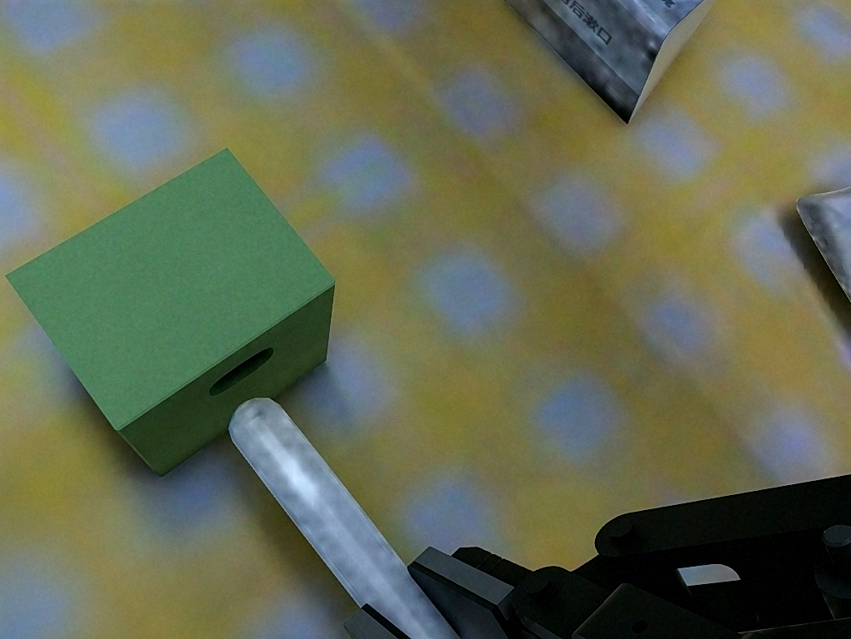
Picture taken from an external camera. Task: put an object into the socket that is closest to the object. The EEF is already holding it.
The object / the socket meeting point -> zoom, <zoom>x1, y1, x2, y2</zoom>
<zoom>100, 330, 400, 630</zoom>
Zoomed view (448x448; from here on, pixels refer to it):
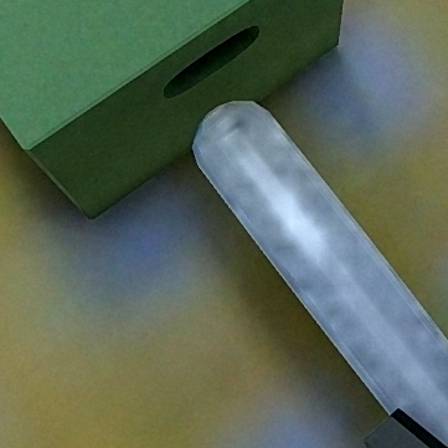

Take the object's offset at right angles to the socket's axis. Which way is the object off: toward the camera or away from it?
Toward the camera, 3.5 mm.

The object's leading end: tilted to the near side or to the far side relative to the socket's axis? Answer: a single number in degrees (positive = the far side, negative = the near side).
-1

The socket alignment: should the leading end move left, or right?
right

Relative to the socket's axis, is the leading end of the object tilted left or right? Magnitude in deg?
1 degree right
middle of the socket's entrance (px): [212, 61]
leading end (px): [213, 110]
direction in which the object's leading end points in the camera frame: [-0.61, -0.77, 0.17]
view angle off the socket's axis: 74 degrees
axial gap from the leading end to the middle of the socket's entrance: 0.0077 m
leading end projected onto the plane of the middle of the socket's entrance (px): [186, 74]
